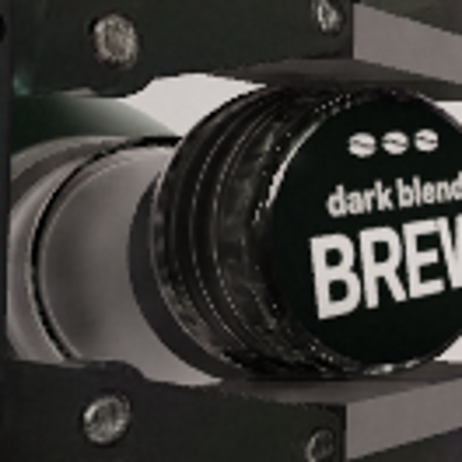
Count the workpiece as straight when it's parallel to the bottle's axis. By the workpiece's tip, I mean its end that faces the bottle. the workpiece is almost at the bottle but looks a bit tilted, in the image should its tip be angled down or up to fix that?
its tip should be angled down.

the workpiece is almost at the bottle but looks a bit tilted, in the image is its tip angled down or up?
its tip is angled up.

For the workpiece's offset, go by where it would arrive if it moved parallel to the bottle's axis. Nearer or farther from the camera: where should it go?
farther

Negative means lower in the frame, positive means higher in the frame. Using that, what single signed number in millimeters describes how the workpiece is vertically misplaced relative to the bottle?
+3.2 mm

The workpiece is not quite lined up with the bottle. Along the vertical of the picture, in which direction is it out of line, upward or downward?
Upward

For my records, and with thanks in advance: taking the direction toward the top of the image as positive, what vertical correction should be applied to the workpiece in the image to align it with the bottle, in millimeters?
-3.2 mm

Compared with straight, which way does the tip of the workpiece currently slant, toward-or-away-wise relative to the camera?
Away from the camera
